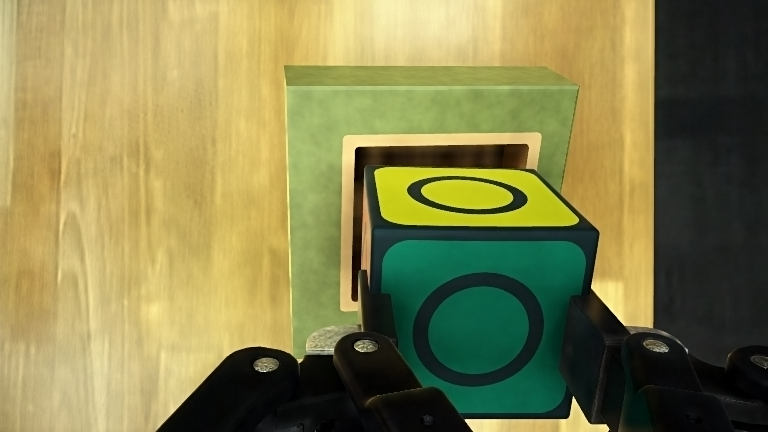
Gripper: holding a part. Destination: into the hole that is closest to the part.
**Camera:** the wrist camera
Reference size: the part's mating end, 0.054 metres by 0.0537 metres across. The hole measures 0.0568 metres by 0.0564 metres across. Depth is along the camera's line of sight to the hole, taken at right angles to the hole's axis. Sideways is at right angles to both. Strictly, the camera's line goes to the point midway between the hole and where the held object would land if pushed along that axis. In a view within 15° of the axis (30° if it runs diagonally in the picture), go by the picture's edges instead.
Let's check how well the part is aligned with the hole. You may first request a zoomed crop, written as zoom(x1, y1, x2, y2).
zoom(280, 92, 620, 432)
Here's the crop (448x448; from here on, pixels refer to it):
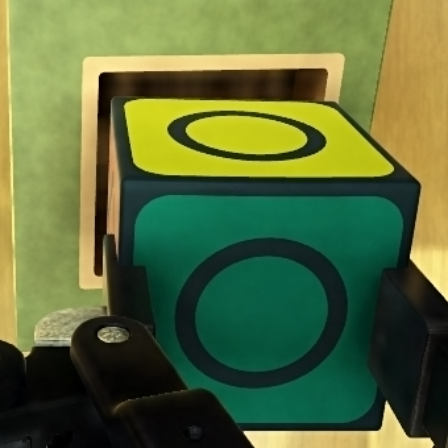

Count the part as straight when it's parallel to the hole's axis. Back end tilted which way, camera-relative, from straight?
Toward the camera.

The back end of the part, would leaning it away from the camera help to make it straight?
Yes

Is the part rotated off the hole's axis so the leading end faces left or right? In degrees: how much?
Right, 3°

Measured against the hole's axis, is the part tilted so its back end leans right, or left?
Left

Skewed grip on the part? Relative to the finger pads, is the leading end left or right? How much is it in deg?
0°

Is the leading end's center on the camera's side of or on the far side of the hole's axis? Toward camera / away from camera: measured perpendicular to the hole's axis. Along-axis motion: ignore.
Far side

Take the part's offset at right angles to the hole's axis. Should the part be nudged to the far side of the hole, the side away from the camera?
No
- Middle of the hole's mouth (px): (207, 176)
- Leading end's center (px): (217, 202)
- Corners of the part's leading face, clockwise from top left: (110, 94), (338, 99), (313, 299), (104, 298)
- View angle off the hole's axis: 30°
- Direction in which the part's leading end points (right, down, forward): [-0.06, -0.34, 0.94]
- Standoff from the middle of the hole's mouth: 8.2 mm
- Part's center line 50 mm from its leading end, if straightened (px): (282, 325)
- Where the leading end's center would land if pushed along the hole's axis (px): (209, 187)
